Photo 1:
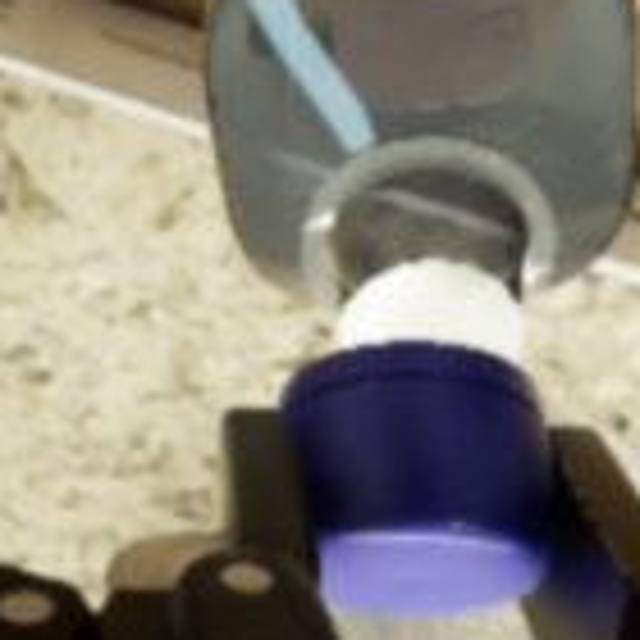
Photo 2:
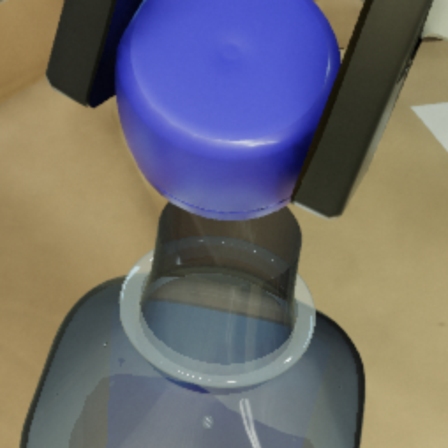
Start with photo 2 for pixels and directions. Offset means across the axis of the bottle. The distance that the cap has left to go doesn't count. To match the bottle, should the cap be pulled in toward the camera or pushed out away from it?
Pulled in
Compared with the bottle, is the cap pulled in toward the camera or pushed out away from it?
Pushed out
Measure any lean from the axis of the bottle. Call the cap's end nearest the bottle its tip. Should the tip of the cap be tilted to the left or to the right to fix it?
The tip should be tilted to the left.
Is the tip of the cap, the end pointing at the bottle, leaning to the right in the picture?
Yes
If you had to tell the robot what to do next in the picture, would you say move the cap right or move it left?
I'd say move it right.
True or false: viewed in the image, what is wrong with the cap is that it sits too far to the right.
False
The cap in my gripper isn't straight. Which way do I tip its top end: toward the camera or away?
Away from the camera.
